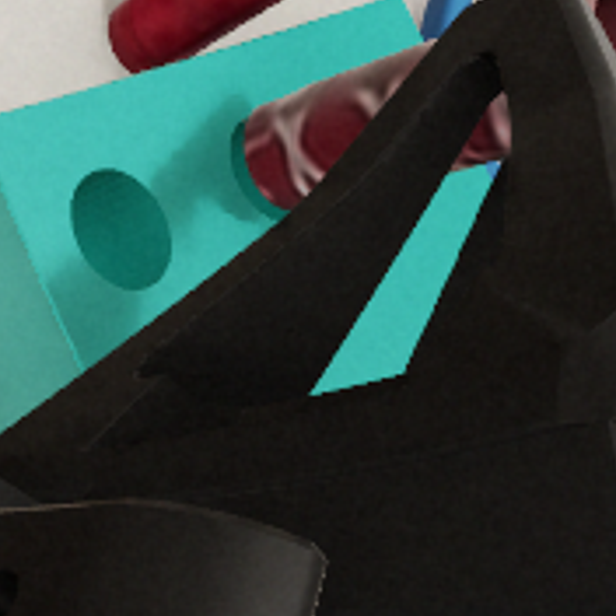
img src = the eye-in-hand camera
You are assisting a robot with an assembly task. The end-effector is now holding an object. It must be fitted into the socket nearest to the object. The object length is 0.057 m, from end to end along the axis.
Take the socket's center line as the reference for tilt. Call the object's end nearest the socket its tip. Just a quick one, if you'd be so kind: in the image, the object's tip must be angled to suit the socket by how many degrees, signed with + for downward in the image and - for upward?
+6°
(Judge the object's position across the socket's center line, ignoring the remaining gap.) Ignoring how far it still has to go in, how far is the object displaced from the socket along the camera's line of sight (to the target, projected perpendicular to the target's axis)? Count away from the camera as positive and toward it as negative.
-6.7 mm
